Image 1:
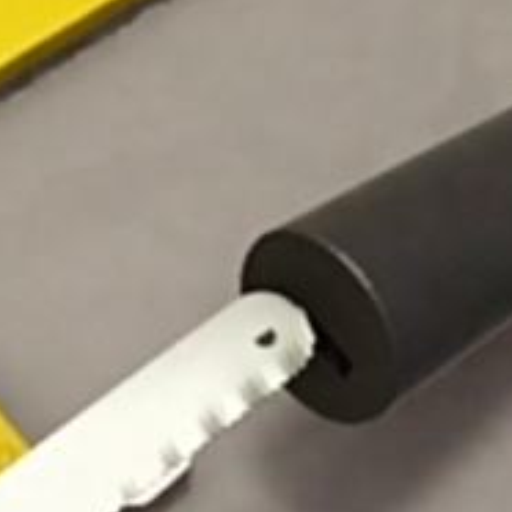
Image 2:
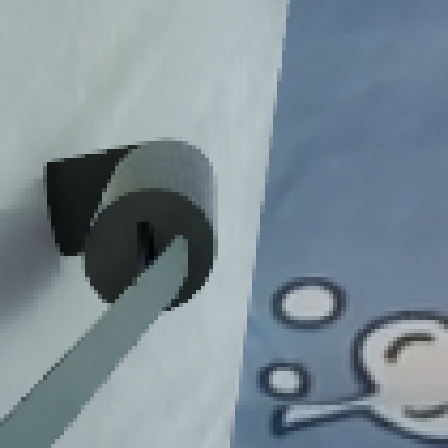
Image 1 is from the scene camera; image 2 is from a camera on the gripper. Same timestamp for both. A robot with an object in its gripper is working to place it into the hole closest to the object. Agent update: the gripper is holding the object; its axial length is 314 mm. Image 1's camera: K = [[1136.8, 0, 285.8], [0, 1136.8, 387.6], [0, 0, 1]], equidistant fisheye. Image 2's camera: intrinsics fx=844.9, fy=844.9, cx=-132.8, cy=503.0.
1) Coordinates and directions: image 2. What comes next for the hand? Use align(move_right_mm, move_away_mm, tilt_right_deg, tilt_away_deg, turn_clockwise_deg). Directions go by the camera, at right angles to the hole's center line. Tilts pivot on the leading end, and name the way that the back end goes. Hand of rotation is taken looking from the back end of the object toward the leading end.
align(-7.9, 1.9, 14, -4, 0)
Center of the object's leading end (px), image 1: (302, 310)
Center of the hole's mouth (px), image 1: (313, 330)
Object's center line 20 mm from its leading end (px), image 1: (173, 407)
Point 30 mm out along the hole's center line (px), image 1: (133, 442)
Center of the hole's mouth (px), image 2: (147, 254)
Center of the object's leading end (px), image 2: (186, 255)
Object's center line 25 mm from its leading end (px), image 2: (148, 299)
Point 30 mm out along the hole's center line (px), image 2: (138, 300)
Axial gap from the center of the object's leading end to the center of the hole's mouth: 5 mm
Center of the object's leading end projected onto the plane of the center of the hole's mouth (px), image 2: (186, 248)
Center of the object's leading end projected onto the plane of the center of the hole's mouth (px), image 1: (332, 292)
